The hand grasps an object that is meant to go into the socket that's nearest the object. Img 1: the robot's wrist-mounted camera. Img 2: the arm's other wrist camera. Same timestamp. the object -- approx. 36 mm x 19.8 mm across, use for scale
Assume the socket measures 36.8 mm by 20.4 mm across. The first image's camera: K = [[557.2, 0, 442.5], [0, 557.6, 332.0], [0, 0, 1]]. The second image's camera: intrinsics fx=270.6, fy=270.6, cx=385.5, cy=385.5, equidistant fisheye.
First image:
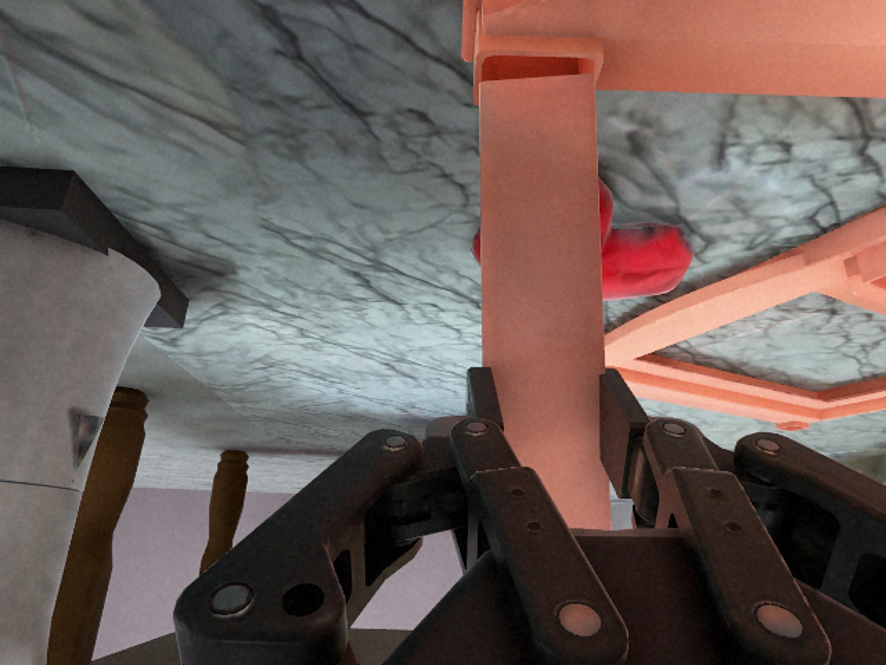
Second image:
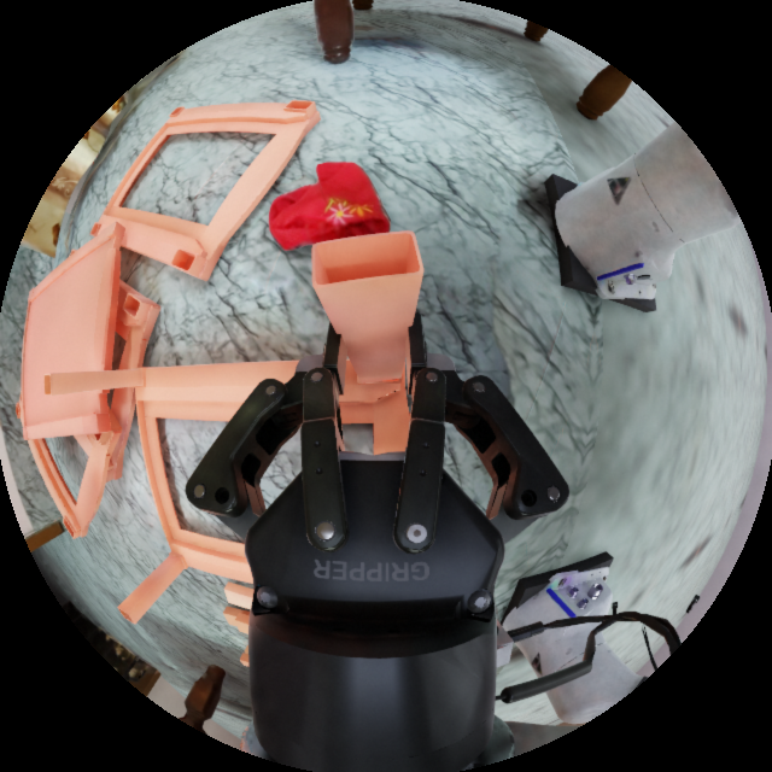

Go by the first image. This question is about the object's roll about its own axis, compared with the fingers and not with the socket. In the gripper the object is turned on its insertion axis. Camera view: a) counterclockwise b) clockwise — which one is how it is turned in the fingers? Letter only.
a

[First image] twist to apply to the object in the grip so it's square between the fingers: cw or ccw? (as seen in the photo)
cw

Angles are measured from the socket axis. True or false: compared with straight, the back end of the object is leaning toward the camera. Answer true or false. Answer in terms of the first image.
false

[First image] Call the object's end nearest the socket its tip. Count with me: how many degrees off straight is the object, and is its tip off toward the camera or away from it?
14.6 degrees, toward the camera.

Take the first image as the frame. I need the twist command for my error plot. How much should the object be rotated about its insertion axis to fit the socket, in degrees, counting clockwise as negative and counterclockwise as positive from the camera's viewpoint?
-7.1°

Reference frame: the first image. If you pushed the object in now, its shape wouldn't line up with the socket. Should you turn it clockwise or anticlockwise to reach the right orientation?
Turn it clockwise.
